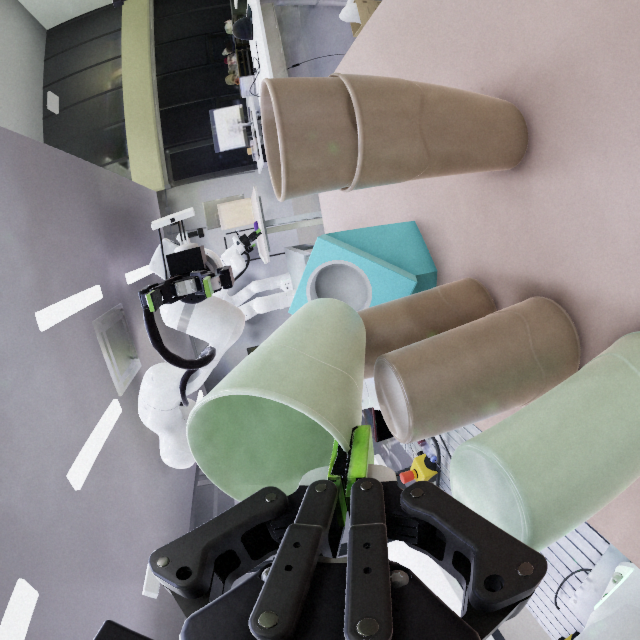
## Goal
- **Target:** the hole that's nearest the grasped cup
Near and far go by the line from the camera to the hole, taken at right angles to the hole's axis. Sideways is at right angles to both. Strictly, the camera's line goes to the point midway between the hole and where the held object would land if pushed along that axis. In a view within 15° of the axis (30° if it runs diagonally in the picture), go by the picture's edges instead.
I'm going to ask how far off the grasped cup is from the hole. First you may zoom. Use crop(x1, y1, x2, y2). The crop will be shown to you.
crop(130, 210, 460, 540)
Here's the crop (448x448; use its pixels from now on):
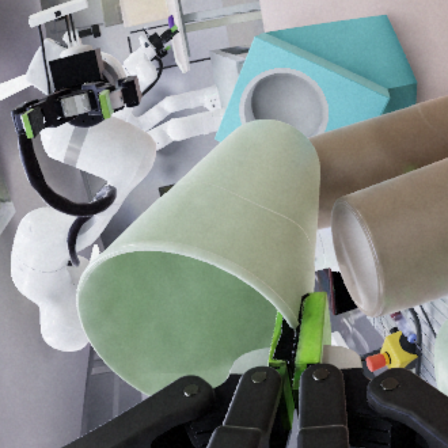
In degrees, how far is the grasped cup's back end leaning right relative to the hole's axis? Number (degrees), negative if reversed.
1
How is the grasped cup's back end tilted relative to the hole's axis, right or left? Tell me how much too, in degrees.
1° right
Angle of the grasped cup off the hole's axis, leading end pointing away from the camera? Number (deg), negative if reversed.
-2
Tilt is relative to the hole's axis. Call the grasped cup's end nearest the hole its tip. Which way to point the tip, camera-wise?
Away from the camera.
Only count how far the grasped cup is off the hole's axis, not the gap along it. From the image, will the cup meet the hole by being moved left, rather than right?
Yes
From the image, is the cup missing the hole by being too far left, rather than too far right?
No
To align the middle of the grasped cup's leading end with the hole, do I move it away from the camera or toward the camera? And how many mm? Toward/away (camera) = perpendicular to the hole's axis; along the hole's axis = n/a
0 mm
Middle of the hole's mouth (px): [283, 112]
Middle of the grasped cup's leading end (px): [269, 166]
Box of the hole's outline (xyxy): [244, 73, 323, 150]
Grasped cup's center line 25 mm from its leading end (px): [261, 183]
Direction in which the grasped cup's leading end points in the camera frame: [0.21, -0.37, 0.90]
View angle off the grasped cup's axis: 27°
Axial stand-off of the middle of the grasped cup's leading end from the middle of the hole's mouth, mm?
Unclear from this far: probably 109 to 150 mm. A closer look would help.
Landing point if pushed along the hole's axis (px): [294, 119]
